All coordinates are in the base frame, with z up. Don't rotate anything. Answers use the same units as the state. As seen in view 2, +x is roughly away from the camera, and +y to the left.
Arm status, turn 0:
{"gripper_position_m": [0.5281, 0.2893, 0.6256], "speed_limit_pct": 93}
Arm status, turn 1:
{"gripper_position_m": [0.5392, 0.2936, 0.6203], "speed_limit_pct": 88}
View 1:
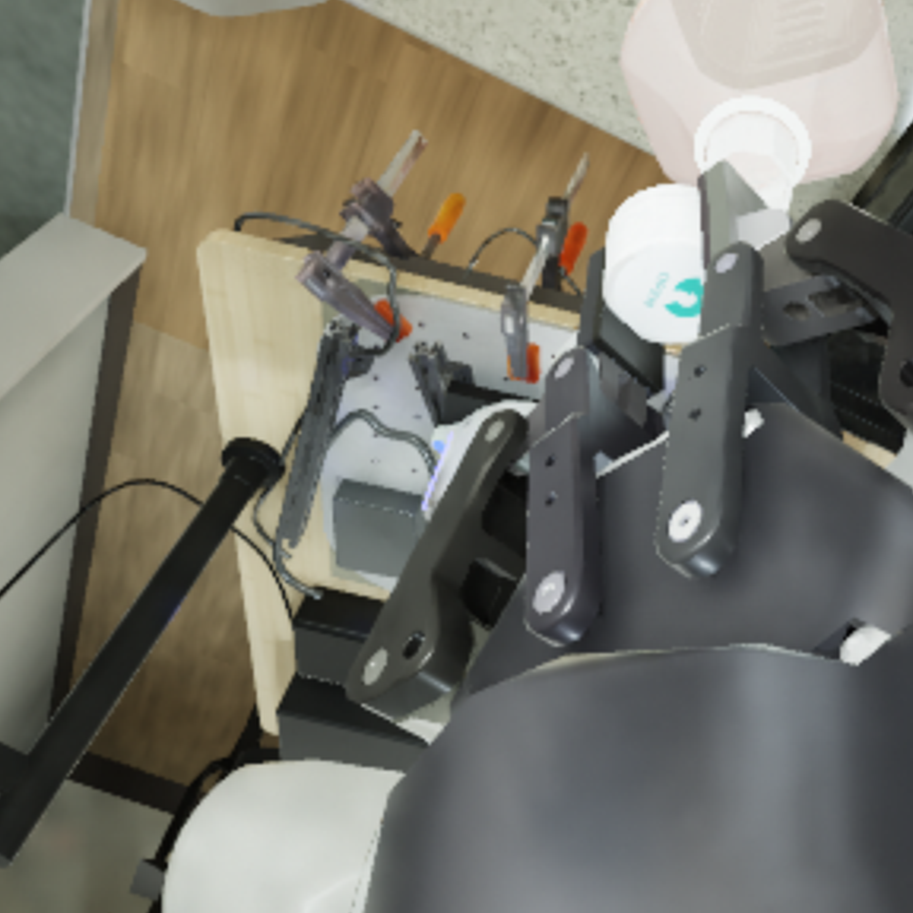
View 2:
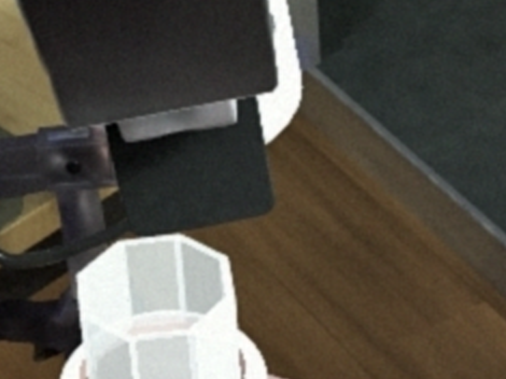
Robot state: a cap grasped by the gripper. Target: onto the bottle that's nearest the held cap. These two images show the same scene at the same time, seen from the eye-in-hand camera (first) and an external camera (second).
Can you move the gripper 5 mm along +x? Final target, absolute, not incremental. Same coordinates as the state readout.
[0.5442, 0.2936, 0.6203]
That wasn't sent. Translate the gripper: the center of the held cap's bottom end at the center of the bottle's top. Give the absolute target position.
[0.5256, 0.3023, 0.5953]
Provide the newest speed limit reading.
88%
